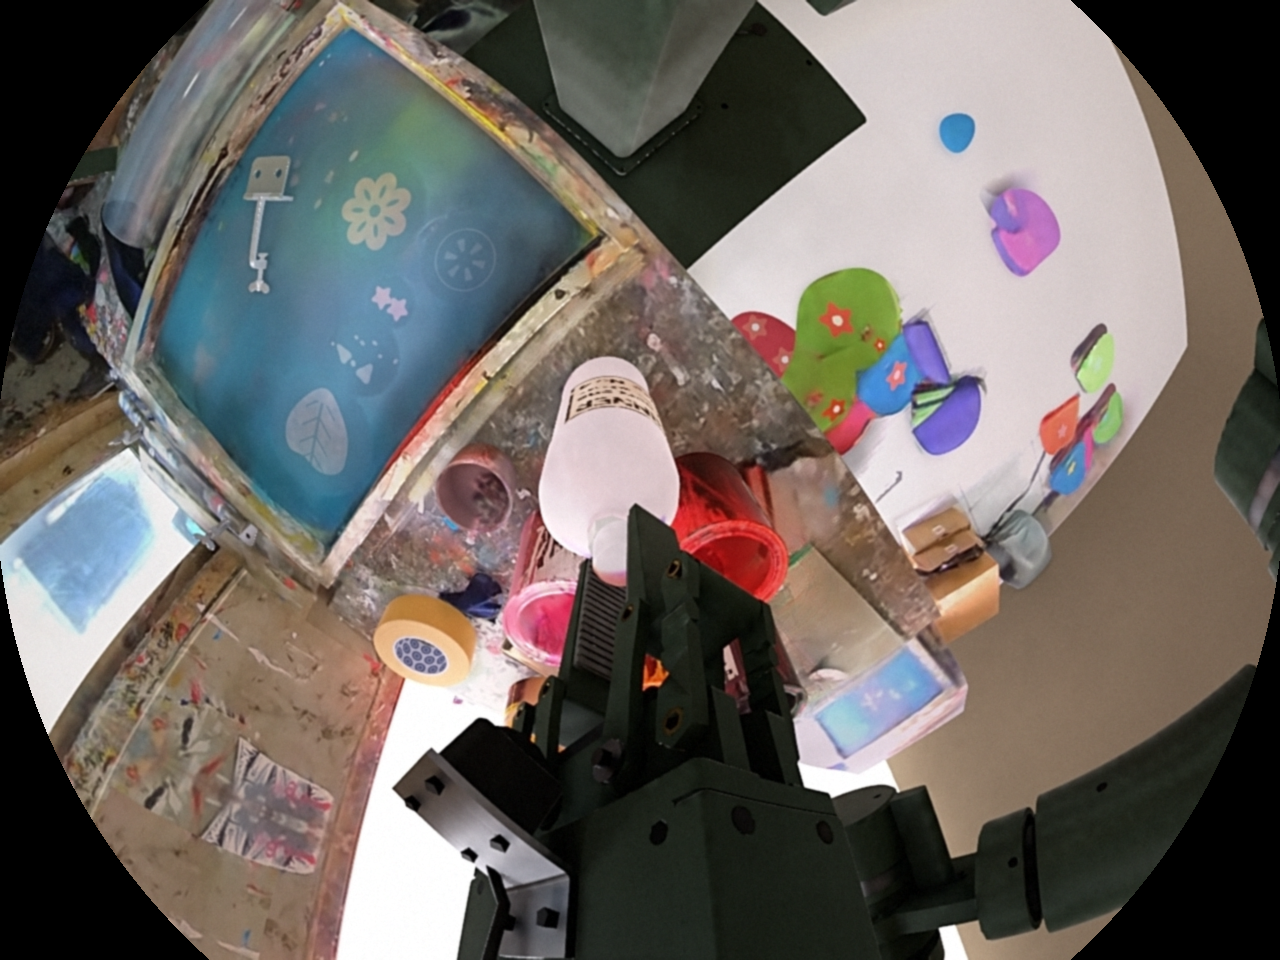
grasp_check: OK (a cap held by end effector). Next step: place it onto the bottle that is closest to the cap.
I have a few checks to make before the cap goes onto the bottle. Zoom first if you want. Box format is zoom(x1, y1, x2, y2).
zoom(570, 460, 680, 570)
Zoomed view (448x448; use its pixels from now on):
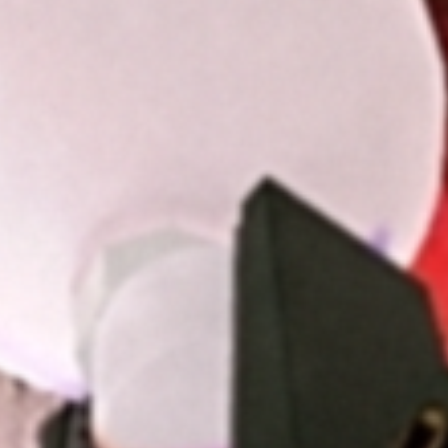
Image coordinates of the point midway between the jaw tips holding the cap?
[233, 373]
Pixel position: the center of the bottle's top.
[170, 360]
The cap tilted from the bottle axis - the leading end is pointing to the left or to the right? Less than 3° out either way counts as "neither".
neither
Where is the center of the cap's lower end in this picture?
[216, 343]
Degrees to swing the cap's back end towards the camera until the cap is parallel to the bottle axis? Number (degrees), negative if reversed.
-1
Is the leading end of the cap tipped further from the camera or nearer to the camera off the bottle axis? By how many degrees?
further, 1°
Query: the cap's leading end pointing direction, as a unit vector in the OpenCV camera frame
[-0.06, -0.44, 0.90]
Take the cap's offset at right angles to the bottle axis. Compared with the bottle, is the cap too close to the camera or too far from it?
Too close
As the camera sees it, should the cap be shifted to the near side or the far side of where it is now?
the far side
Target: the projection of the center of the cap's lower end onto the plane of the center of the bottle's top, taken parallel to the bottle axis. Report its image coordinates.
[214, 315]
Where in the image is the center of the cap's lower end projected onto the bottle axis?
[171, 389]
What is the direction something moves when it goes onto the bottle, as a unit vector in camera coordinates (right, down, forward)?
[-0.09, -0.46, 0.88]
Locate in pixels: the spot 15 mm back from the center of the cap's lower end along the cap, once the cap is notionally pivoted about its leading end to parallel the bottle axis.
[224, 425]
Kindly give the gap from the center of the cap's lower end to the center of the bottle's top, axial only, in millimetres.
5.6 mm
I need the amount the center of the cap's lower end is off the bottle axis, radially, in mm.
8.2 mm
